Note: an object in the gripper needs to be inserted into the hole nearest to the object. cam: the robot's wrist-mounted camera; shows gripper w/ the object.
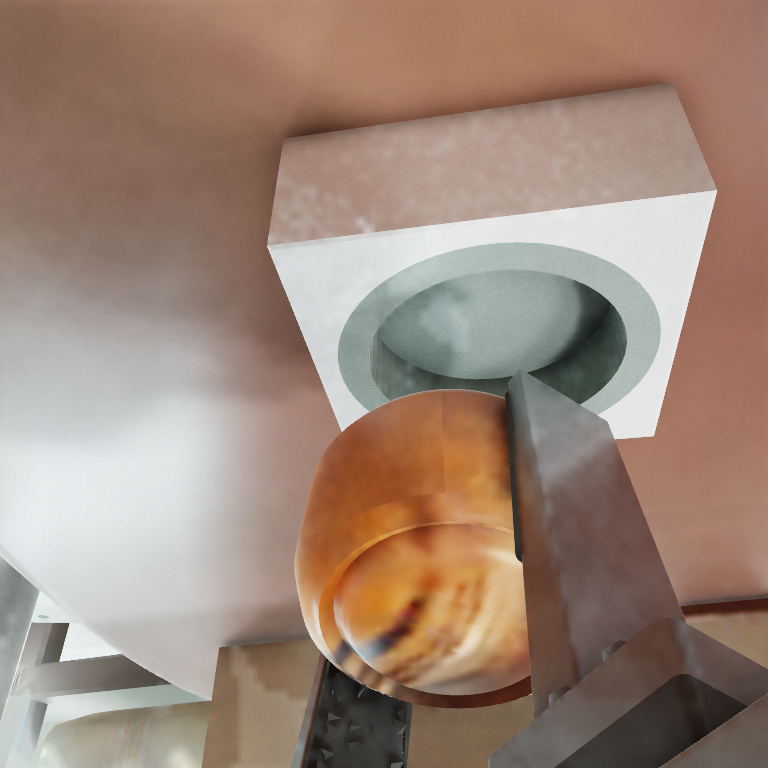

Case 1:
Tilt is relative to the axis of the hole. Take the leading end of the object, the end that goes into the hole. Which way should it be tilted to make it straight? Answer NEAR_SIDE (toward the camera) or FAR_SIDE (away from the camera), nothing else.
NEAR_SIDE
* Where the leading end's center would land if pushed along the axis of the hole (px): [443, 373]
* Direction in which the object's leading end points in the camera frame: [0.06, -0.52, 0.85]
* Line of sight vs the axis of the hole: 52.3 degrees
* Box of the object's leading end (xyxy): [321, 386, 582, 588]
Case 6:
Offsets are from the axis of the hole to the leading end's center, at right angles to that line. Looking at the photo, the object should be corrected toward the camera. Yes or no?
Yes
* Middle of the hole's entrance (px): [495, 360]
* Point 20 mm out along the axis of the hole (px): [502, 422]
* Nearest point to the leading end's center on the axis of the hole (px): [508, 486]
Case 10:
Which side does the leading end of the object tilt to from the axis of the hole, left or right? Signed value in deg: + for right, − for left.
-0.4
